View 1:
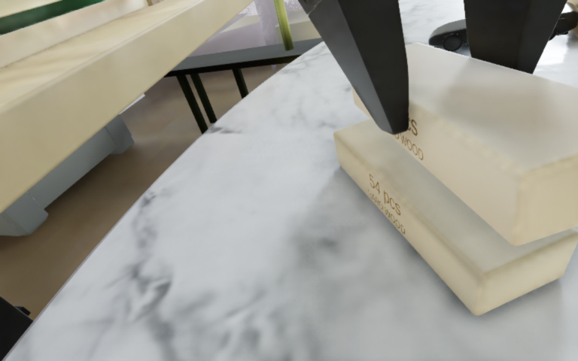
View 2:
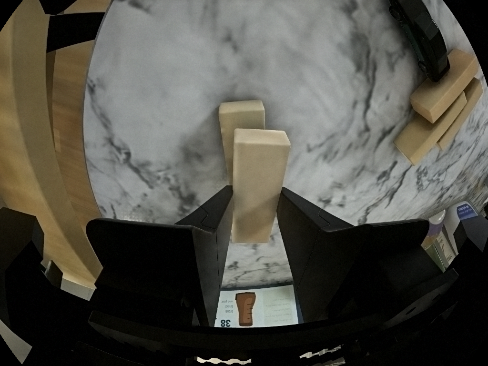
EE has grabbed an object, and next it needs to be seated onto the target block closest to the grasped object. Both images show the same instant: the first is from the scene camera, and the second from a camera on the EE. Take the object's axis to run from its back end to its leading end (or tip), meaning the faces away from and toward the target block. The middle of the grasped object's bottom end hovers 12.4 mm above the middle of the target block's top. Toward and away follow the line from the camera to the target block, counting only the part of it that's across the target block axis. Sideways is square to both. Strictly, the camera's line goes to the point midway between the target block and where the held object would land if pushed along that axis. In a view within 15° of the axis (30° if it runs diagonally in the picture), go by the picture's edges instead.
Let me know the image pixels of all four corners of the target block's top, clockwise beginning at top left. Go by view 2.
(217, 112), (265, 108), (265, 204), (233, 206)
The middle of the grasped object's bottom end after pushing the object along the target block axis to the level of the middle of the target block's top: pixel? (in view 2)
(252, 174)
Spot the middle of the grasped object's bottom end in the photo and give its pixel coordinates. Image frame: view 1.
(448, 134)
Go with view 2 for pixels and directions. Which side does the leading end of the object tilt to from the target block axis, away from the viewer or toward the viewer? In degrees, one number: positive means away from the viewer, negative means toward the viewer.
+4
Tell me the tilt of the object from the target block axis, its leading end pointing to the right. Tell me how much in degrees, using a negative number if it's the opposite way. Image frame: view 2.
+1
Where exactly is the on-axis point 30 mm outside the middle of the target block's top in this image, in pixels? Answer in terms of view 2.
(248, 203)
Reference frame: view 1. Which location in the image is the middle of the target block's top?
(420, 166)
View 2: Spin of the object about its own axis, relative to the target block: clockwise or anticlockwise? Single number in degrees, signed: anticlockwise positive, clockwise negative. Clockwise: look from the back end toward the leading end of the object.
-7
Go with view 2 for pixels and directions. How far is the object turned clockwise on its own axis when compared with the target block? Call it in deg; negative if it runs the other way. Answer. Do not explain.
+7
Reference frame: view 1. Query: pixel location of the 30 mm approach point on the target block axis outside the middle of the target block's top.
(420, 66)
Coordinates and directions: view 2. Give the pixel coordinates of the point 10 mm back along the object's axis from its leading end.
(255, 199)
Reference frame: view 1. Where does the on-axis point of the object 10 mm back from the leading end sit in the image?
(448, 98)
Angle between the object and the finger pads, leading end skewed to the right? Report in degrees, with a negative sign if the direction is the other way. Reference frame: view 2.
0
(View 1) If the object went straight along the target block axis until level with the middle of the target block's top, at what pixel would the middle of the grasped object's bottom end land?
(446, 172)
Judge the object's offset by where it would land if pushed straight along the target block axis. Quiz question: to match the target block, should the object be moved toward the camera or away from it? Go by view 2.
Toward it
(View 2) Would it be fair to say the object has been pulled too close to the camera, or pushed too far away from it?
pushed
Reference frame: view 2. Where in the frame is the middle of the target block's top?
(246, 166)
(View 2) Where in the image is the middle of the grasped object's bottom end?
(254, 187)
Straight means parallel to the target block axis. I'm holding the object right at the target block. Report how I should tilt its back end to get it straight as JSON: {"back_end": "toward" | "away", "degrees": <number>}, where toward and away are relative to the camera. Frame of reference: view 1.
{"back_end": "toward", "degrees": 2}
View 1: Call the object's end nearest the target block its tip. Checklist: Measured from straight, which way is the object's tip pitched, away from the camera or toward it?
The tip is pitched 2° toward the camera.
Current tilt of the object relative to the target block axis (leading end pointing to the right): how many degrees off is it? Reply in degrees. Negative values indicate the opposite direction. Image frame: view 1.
+3
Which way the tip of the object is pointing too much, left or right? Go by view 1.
It points too much to the right.
